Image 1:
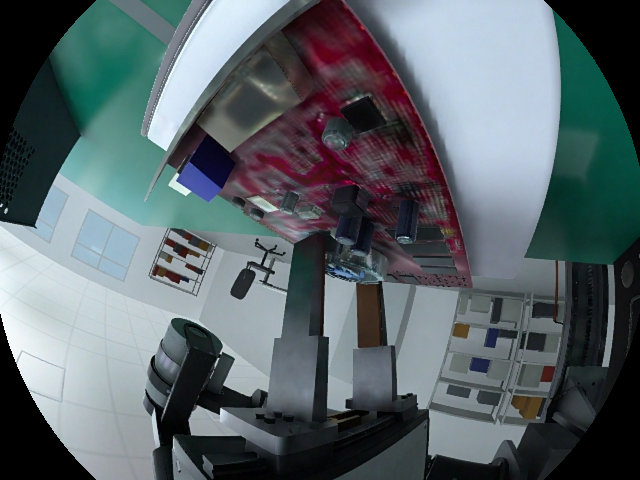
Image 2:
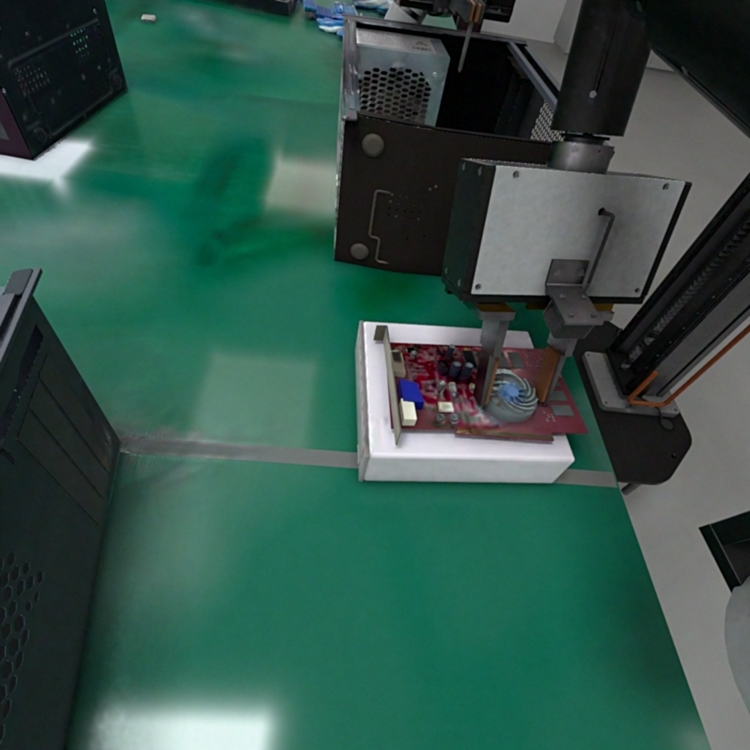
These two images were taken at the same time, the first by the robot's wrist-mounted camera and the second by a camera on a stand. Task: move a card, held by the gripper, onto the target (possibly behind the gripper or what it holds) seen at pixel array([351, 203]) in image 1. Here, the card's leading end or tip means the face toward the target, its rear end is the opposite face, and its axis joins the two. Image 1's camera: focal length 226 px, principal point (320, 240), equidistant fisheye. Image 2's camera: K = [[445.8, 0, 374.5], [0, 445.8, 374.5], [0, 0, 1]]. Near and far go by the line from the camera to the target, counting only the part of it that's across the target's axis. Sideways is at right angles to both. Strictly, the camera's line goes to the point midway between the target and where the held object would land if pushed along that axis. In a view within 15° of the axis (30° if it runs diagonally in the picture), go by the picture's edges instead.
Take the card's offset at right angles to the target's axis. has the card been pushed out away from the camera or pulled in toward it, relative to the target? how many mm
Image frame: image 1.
pushed out away from the camera, 16.8 mm
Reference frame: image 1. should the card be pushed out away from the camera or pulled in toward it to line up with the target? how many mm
pulled in toward the camera, 16.8 mm
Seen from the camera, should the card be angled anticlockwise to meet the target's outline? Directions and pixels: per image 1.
No
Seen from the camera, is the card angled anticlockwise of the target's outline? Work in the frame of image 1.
Yes
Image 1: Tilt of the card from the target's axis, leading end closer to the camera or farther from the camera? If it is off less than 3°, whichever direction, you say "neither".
neither
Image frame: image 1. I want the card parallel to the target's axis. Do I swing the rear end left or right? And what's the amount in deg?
Left, 2.4°
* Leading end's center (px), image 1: (347, 232)
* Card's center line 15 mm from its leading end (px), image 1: (340, 262)
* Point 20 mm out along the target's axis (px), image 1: (337, 248)
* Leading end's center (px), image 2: (477, 388)
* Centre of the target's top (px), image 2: (458, 383)
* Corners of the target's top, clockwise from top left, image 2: (359, 319), (528, 330), (575, 460), (364, 455)
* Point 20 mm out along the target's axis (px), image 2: (464, 369)
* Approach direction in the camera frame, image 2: [-0.13, 0.62, 0.77]
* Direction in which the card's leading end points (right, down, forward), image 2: [-0.14, 0.66, 0.74]
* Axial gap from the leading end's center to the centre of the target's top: 6.0 mm
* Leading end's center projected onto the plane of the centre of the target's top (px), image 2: (475, 392)
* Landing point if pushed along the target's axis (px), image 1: (351, 220)
